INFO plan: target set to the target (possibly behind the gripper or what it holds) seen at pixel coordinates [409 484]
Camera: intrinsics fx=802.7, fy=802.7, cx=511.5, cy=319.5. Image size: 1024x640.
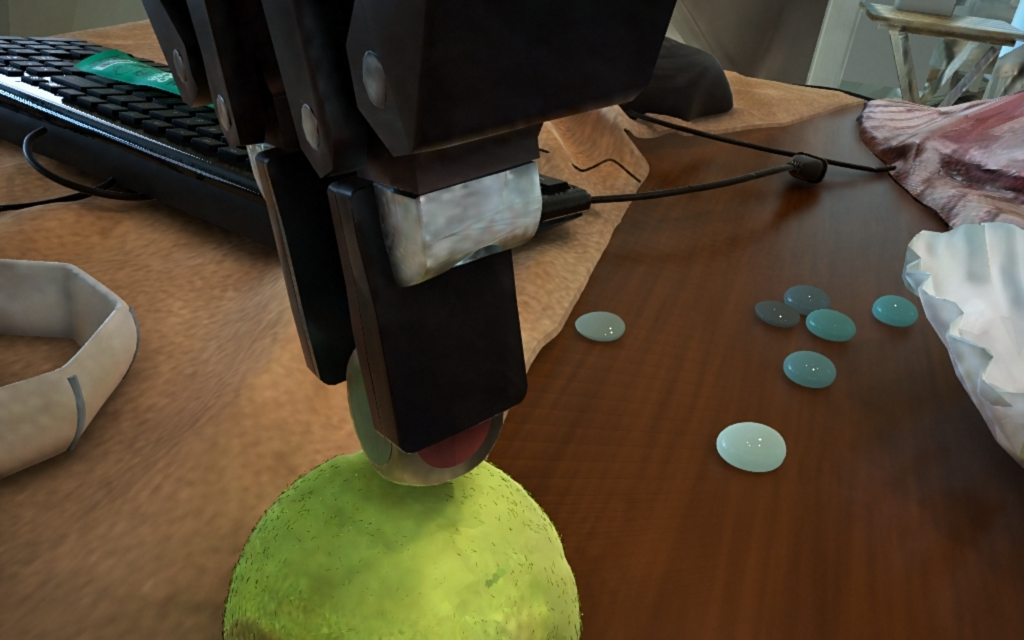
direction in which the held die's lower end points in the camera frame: [0.04, 0.93, 0.37]
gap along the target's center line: 6.5 mm
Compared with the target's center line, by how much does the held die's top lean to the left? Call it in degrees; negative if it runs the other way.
7
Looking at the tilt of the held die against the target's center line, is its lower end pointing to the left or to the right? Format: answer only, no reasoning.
right
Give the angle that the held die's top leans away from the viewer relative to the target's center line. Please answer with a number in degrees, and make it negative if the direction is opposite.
8
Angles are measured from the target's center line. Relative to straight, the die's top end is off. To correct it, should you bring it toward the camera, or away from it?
toward
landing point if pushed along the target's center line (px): (423, 483)
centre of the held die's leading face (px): (425, 452)
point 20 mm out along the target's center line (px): (413, 383)
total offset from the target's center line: 2.3 mm
